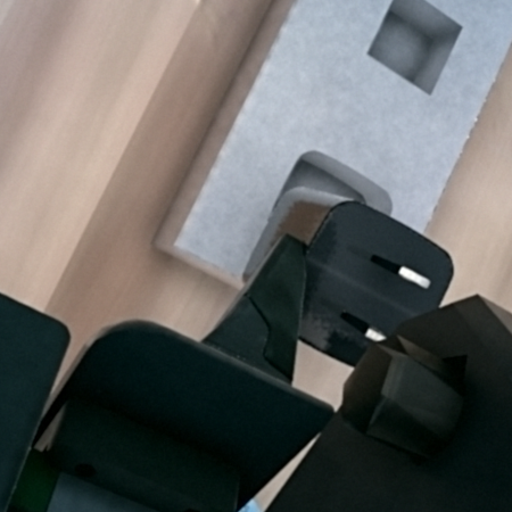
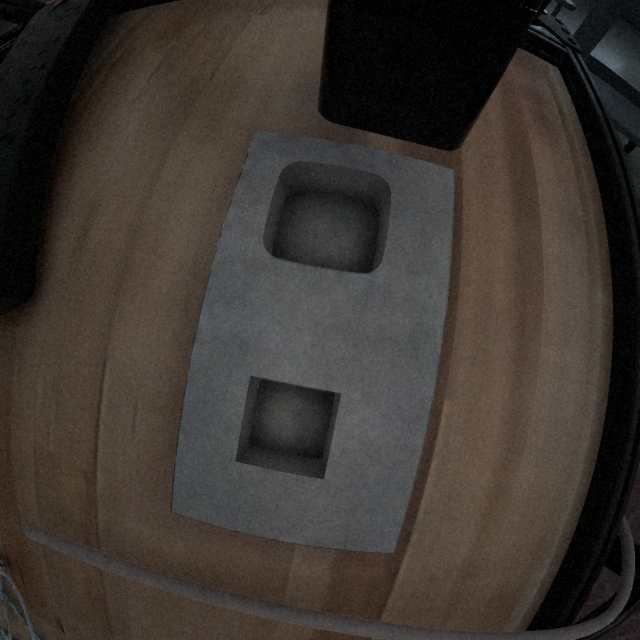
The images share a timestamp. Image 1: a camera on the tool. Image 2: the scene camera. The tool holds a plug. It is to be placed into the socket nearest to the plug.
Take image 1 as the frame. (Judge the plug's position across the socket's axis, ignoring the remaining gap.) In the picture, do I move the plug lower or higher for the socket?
Move it higher in the picture.
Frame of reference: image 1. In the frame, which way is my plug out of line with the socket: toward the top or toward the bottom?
bottom
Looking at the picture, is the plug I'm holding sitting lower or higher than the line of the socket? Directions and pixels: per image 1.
lower
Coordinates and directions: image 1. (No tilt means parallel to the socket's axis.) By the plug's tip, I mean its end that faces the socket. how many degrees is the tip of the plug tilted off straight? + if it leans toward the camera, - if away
-5°
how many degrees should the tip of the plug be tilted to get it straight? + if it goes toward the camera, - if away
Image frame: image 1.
+5°
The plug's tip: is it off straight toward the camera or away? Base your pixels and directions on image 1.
Away, by 5°.
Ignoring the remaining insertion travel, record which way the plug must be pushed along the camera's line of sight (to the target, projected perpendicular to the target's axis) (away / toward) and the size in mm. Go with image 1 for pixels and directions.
Away, 16.1 mm
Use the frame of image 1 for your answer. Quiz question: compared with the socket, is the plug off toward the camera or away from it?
Toward it
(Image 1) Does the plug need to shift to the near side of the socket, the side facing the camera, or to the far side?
far
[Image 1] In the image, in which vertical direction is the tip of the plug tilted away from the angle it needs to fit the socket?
Up
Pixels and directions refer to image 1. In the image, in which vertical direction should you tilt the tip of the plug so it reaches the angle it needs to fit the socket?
Down
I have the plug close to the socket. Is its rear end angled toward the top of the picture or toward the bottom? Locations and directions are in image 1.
Bottom
